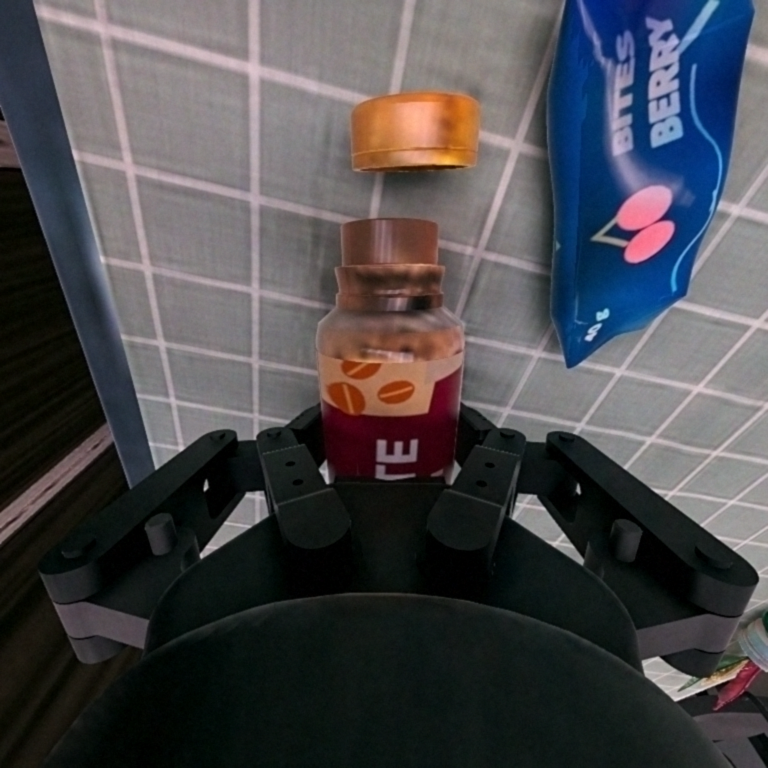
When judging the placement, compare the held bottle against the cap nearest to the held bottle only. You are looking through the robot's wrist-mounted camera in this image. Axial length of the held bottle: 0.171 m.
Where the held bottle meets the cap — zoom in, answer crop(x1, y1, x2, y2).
crop(180, 100, 590, 510)
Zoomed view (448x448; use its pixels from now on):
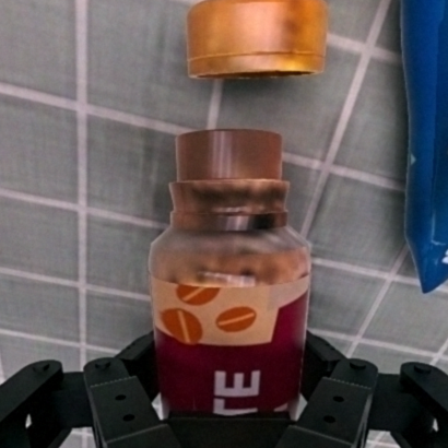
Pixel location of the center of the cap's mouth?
(255, 75)
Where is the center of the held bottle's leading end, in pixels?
(229, 137)
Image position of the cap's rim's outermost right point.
(314, 73)
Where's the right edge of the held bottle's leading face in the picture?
(282, 136)
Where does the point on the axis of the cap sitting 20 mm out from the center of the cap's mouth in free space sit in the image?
(253, 151)
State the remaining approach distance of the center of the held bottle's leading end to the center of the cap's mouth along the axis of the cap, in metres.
0.0158 m
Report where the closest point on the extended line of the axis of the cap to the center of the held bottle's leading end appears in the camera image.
(253, 136)
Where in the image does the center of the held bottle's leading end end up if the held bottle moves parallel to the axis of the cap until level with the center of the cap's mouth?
(228, 75)
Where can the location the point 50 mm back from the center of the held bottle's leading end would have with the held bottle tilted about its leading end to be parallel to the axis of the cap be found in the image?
(231, 282)
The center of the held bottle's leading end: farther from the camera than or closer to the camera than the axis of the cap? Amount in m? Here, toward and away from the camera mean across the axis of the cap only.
Hard to tell from this view: somewhere between 0.0090 m closer and 0.0120 m farther. I'd look again from closer, or from another side.
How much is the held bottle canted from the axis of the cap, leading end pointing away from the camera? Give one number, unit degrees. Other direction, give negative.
13.0
